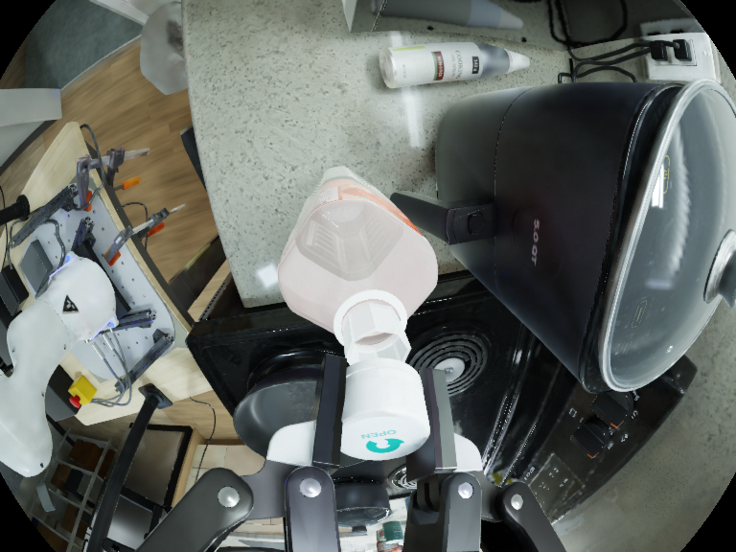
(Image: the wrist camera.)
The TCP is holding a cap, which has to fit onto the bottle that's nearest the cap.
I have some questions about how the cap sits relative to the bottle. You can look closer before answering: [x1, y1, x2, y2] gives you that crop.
[290, 260, 460, 430]
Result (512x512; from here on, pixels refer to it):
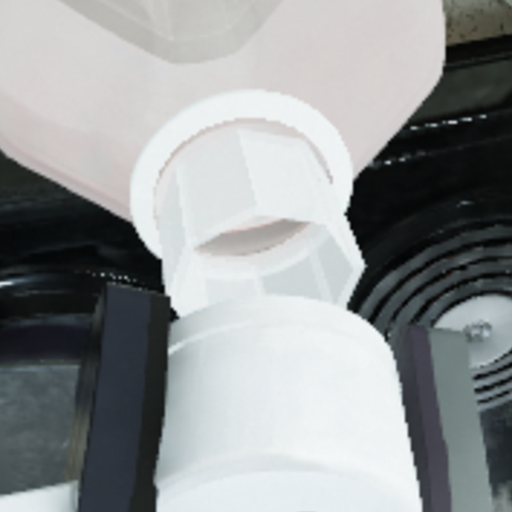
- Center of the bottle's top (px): (266,283)
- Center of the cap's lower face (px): (264,388)
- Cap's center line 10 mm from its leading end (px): (271,455)
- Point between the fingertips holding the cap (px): (267,345)
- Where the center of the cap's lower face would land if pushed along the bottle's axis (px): (248,312)

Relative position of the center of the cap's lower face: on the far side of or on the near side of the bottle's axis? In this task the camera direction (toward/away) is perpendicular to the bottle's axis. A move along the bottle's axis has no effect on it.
Far side

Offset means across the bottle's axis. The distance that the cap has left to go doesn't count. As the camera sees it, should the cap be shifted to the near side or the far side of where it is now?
the near side

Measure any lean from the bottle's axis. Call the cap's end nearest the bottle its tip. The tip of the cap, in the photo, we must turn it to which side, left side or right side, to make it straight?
left
